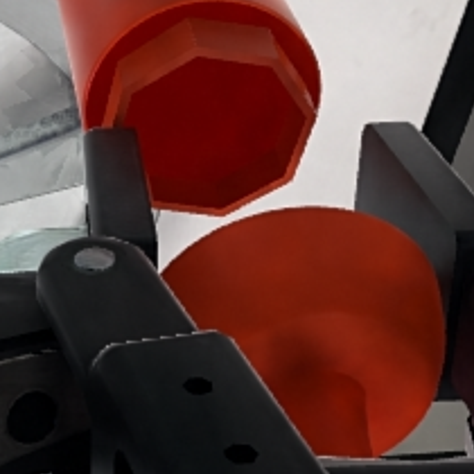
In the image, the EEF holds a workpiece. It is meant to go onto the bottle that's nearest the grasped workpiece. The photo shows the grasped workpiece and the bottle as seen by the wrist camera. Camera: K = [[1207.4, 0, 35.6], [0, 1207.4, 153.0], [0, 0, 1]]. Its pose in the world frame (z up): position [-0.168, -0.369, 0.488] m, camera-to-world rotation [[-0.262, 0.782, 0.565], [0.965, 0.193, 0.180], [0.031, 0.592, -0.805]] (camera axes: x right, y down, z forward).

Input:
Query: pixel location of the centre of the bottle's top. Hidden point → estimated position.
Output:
(209, 136)
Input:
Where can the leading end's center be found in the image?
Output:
(286, 319)
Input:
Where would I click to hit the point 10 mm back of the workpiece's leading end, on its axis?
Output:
(303, 383)
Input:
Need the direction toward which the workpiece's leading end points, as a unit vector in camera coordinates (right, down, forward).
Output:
[-0.03, -0.60, 0.80]
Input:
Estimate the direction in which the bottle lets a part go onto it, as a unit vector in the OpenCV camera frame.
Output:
[-0.03, -0.59, 0.81]
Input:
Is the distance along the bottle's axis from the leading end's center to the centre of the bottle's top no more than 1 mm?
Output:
no
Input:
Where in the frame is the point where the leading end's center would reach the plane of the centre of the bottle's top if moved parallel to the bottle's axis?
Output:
(240, 156)
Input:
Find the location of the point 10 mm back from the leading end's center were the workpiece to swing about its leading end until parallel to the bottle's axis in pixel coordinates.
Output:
(304, 382)
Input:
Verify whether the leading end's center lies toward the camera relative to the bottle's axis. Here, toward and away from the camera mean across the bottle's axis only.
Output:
no
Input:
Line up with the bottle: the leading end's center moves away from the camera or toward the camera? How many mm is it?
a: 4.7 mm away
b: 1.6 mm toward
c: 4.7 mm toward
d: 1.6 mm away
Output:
c
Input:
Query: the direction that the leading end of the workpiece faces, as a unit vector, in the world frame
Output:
[-0.02, 0.00, -1.00]
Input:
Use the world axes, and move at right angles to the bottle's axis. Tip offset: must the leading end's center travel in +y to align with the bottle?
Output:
no
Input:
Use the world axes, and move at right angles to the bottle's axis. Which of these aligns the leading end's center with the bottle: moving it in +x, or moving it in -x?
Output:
-x
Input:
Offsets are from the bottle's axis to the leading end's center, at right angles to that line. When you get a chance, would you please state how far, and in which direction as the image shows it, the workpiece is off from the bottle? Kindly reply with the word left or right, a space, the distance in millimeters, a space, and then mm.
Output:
right 3.3 mm
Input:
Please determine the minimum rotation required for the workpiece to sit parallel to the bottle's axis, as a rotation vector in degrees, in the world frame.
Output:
[0, -1, 0]
